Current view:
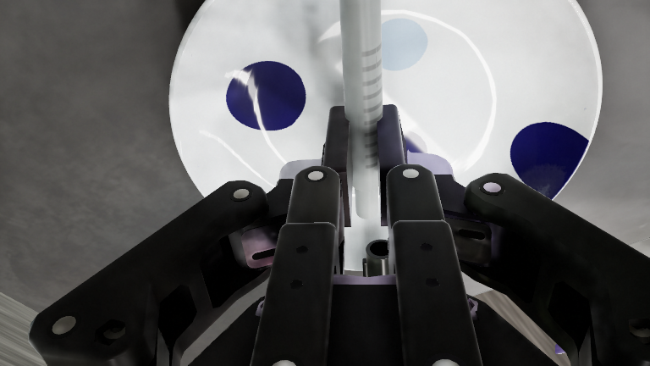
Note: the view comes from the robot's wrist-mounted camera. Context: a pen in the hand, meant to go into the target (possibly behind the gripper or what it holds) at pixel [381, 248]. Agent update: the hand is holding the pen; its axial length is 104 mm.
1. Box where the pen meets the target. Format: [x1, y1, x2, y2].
[290, 130, 470, 310]
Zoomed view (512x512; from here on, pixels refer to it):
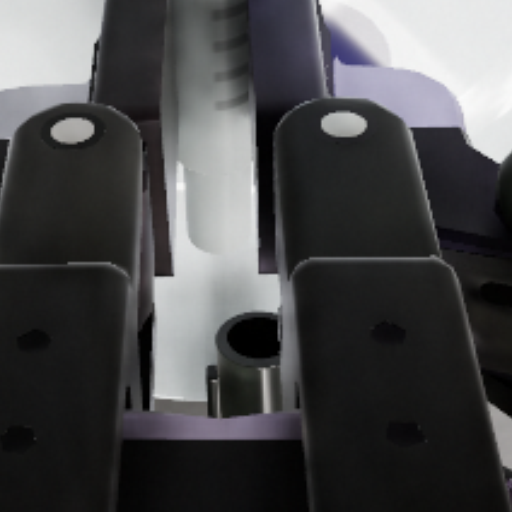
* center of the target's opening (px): (259, 337)
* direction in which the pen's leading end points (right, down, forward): [0.08, 0.65, 0.75]
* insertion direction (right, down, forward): [0.08, 0.84, 0.54]
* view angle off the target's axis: 50°
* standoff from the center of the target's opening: 17.4 mm
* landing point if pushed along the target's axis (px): (222, 328)
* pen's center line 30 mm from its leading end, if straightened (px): (211, 31)
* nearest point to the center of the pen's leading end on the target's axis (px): (257, 237)
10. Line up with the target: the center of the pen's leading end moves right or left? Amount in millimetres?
right, 5.1 mm
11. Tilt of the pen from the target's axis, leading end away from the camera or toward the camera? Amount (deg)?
away, 16°
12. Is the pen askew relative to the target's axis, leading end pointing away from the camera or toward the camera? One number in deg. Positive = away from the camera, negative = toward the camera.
16
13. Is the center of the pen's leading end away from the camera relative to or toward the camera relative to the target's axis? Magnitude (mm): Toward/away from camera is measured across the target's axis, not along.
away, 2.1 mm
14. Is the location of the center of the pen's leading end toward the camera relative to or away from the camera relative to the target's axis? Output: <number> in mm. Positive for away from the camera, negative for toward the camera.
2.1
